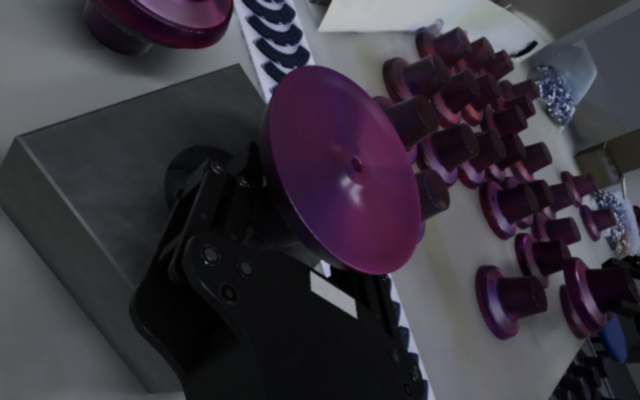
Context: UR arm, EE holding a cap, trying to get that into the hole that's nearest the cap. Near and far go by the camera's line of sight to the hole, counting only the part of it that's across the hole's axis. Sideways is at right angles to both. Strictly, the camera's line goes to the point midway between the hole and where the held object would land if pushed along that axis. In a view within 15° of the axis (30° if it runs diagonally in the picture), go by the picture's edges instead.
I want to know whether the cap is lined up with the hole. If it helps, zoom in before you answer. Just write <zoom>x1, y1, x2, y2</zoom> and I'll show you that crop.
<zoom>20, 0, 380, 360</zoom>
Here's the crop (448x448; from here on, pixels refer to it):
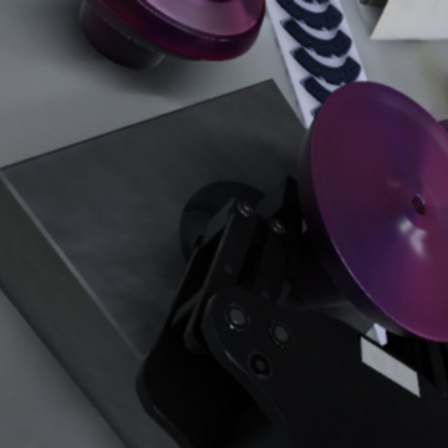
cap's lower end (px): (318, 256)
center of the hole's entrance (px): (245, 242)
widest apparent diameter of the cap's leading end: 106 px
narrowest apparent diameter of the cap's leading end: 75 px
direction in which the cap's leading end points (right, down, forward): [-0.70, 0.33, 0.64]
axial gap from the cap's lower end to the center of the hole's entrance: 16.0 mm
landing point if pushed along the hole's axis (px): (291, 270)
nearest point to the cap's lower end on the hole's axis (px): (270, 226)
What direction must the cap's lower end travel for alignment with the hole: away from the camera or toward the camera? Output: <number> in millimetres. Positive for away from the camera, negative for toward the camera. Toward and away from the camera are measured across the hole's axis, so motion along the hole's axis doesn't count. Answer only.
-11.5
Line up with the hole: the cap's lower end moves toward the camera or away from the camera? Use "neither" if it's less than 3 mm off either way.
toward
